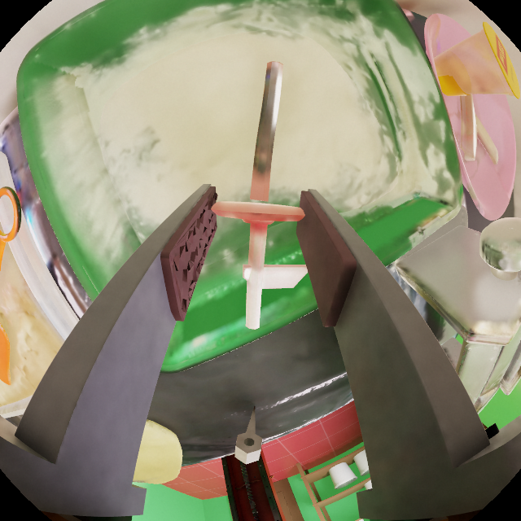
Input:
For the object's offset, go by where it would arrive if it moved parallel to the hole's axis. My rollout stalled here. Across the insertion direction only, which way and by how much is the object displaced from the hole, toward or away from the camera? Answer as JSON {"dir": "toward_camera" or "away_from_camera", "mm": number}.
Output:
{"dir": "toward_camera", "mm": 5.1}
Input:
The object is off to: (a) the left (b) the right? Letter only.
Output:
a
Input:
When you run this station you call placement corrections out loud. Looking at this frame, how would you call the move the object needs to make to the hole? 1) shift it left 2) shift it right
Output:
2
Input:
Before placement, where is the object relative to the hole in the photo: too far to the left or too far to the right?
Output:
It's too far to the left.
